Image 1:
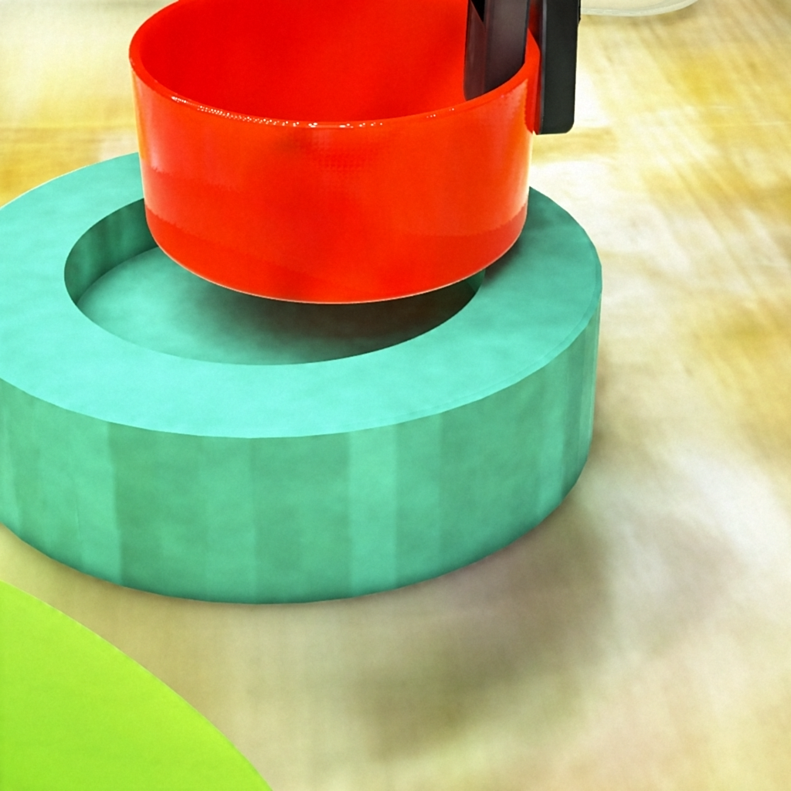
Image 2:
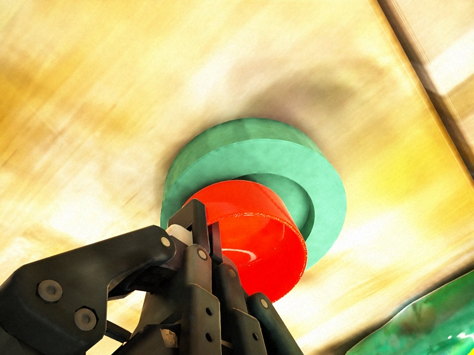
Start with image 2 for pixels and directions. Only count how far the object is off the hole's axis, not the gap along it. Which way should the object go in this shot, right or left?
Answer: It should go right.
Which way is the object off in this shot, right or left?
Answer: It's off to the left.
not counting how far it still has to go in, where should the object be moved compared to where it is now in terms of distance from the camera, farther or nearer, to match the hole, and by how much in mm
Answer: farther, 5 mm
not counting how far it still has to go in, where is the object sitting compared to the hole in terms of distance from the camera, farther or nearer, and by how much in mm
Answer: nearer, 5 mm
